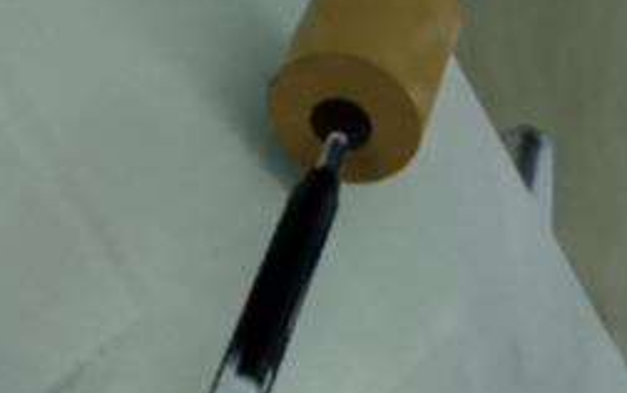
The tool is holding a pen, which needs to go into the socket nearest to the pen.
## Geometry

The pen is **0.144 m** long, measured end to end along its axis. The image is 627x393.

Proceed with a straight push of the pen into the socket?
Yes. It's lined up and straight, so guide it straight in.
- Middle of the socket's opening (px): (340, 125)
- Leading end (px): (337, 140)
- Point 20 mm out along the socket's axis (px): (312, 196)
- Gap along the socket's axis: 5.7 mm
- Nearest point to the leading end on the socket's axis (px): (332, 145)
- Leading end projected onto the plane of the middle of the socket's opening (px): (345, 121)
